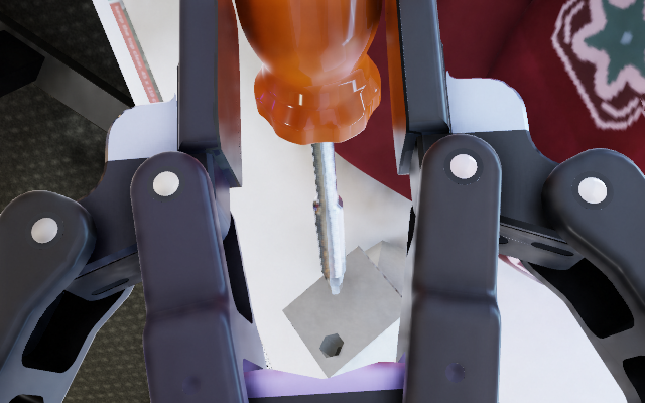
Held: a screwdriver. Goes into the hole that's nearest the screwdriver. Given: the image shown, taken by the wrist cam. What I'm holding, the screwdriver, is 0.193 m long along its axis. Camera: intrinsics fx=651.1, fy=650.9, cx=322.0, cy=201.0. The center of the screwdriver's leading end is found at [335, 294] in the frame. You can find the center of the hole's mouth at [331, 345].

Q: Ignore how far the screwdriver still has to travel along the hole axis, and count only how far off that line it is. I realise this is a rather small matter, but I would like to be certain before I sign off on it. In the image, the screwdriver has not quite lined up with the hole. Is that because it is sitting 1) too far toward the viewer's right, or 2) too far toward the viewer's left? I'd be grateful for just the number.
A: 1
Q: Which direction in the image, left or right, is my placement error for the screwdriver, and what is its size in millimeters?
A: Right, 9.0 mm
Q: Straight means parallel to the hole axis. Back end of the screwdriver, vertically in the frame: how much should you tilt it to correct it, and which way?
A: 2°, down
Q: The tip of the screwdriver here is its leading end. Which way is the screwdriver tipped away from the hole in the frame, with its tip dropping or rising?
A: dropping
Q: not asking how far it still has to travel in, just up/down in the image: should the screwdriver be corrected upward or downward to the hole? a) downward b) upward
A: a
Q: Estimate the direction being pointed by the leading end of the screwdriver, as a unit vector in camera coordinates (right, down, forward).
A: [0.06, 0.55, 0.83]
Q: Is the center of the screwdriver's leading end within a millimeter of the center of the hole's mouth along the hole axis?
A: no
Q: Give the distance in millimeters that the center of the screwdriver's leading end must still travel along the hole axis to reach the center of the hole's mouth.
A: 17.0 mm
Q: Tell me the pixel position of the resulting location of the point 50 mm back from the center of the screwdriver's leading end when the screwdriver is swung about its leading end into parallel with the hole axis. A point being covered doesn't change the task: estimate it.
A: [275, 235]
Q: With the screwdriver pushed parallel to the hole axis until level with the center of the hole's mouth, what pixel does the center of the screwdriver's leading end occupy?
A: [352, 310]
